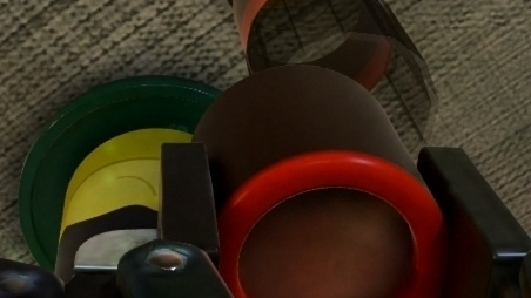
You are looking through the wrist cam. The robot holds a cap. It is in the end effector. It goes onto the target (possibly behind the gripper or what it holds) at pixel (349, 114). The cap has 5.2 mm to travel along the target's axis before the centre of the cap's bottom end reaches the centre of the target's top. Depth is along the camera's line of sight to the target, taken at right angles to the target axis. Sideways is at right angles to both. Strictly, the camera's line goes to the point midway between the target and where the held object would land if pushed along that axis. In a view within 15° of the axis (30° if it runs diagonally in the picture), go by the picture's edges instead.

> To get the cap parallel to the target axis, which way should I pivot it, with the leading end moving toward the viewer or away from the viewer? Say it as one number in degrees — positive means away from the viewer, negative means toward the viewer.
-1.1

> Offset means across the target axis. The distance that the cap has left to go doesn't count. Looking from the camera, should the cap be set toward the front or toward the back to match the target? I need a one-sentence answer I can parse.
It should be set toward the front.

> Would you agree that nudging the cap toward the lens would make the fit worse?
No

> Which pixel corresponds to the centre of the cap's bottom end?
(291,162)

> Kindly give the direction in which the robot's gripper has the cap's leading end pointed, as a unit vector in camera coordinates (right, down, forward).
[-0.02, -0.42, 0.91]

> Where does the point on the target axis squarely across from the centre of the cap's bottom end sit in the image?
(354,127)

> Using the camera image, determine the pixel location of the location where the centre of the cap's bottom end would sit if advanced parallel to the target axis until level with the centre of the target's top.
(288,149)
